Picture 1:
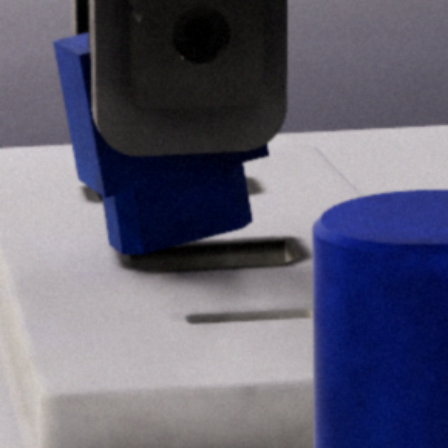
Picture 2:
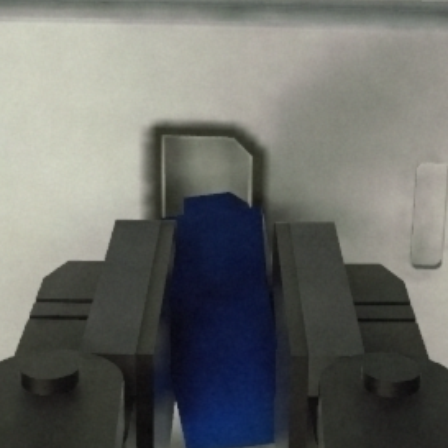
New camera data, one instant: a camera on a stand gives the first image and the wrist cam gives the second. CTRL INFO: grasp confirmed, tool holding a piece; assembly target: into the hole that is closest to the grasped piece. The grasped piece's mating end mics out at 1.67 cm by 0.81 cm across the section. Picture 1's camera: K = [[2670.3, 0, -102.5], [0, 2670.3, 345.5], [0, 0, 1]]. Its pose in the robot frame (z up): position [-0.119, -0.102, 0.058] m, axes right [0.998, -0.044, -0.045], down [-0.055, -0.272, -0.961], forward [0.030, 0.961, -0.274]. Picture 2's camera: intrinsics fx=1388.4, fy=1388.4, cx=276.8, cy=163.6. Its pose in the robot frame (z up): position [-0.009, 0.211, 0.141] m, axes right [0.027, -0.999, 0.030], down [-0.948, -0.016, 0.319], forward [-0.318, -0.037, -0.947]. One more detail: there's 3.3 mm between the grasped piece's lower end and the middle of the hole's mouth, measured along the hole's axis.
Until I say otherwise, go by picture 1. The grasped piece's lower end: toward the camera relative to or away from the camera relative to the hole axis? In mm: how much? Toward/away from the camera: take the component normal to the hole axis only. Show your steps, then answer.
Picture 1: leading end at (183, 235), hole at (213, 255)
Picture 2: leading end at (225, 250), hole at (206, 211)
Let g be the gap along the axis, d the offset away from picture 1's camera, and s the offset to the right in picture 1
s ≈ -3.5 mm
In picture 1 it looks 2.4 mm out along the axis: 0.97 g + 0.24 d = 2.4
In picture 2 it looks 2.5 mm across the axis (right is positive): -0.99 d + 0.11 s = 2.5
Solving: g = 3.2 mm, d = -2.9 mm
Answer: 2.9 mm toward
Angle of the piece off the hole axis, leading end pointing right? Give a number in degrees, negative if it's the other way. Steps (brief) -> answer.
Leading end at (183, 235)
10 mm back along its center line: (169, 156)
If it were straight, that would be at (182, 154)
The difference has a component of 12.4 px left
At about 8.39 px/mm, that's 12.4 / 8.39 = 1.5 mm
Its back end leans asin(1.5 / 10) = 9° that way, so its leading end points right
Answer: 9
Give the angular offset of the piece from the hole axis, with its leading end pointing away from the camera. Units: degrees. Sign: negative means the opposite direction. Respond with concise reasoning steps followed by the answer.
If it were straight, the piece would be seen about 76° from end-on
It's seen about 74° from end-on
Its back end leans 76 - 74 = 2° toward the camera, so its leading end points away from the camera
Answer: 2
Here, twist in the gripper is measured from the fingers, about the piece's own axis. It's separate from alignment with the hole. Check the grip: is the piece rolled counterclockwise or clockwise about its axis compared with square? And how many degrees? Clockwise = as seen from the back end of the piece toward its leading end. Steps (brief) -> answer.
Across its leading end, its midline runs from (118, 251) to (248, 219)
Square in the fingers, that would run from (116, 249) to (250, 221)
So it's rolled about 9° counterclockwise
Answer: 9° counterclockwise
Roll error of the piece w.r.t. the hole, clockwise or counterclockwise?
Counterclockwise
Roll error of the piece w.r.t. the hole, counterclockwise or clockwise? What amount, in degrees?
10° counterclockwise
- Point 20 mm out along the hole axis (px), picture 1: (210, 93)
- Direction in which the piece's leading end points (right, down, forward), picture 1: [0.19, 0.94, 0.29]
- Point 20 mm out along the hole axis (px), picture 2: (203, 274)
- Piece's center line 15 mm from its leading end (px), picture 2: (225, 317)
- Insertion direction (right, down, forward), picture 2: [-0.03, -0.32, 0.95]
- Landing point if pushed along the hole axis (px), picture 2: (225, 241)
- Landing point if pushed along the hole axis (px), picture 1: (183, 261)
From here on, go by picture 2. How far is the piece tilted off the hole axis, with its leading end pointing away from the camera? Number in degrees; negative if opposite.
-9
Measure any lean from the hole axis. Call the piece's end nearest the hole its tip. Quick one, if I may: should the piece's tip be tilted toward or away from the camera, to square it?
Away
